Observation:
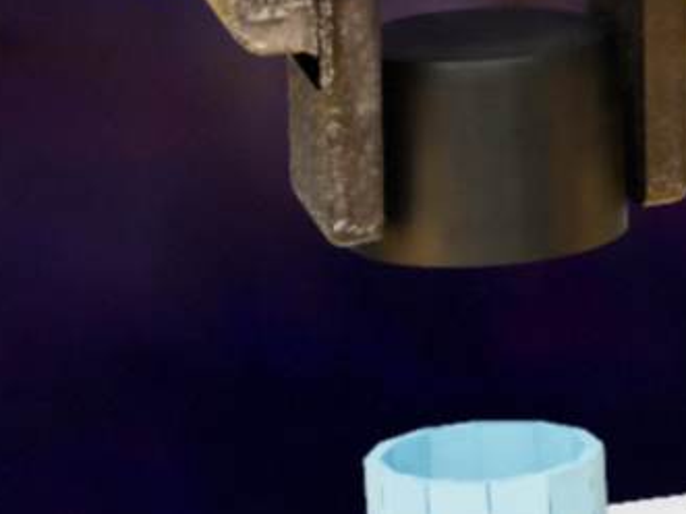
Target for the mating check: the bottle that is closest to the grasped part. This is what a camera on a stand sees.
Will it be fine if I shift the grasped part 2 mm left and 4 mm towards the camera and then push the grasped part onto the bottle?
Yes. It's already straight, so go ahead.
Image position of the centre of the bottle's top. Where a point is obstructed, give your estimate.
[483, 451]
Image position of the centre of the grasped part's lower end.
[487, 234]
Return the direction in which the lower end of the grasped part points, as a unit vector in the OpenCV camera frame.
[0.06, 0.97, 0.25]
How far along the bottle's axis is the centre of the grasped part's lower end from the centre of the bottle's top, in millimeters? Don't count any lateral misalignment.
29 mm
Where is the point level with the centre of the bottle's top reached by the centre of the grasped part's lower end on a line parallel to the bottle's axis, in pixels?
[500, 442]
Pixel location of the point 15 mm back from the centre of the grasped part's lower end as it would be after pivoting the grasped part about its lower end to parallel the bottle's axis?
[481, 123]
